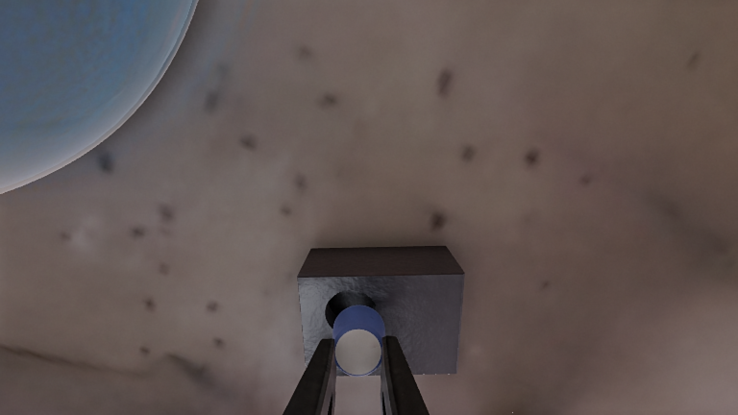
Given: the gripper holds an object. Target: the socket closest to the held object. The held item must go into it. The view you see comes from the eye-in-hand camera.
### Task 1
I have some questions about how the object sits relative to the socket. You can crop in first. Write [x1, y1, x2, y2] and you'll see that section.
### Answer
[280, 285, 410, 415]
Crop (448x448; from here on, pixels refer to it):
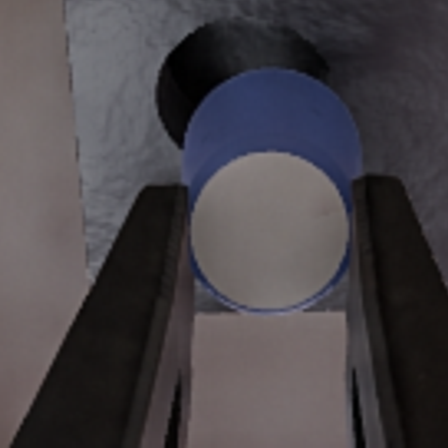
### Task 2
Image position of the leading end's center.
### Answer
(272, 155)
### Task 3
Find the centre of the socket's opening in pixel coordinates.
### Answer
(244, 97)
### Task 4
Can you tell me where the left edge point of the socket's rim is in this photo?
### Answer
(155, 92)
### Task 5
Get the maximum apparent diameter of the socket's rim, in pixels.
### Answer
179 px
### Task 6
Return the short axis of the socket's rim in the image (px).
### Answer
156 px
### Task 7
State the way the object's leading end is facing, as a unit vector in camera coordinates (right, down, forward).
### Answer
[-0.02, -0.02, 1.00]
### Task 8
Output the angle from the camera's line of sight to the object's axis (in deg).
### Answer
25 degrees
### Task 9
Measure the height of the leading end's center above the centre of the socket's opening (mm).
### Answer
7.1 mm
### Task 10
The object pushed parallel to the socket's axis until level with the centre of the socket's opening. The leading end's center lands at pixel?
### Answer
(273, 114)
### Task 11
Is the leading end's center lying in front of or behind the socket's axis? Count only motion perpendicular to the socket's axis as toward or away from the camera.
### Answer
Behind
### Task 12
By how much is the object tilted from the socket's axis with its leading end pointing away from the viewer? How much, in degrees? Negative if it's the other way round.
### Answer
14
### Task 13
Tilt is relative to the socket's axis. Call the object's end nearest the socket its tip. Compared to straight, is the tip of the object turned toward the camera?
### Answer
No
